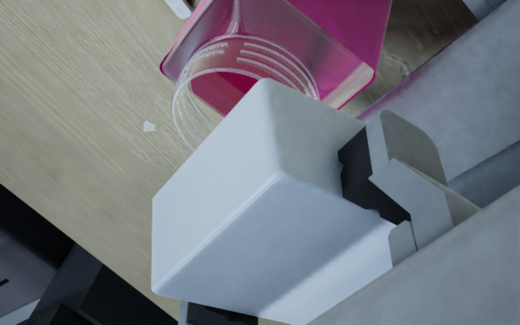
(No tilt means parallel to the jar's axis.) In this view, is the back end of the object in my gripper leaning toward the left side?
No

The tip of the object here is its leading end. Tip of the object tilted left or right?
Left

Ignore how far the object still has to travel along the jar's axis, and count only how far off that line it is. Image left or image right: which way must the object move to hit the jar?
Image left

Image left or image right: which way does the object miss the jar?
Image right

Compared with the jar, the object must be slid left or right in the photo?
Left
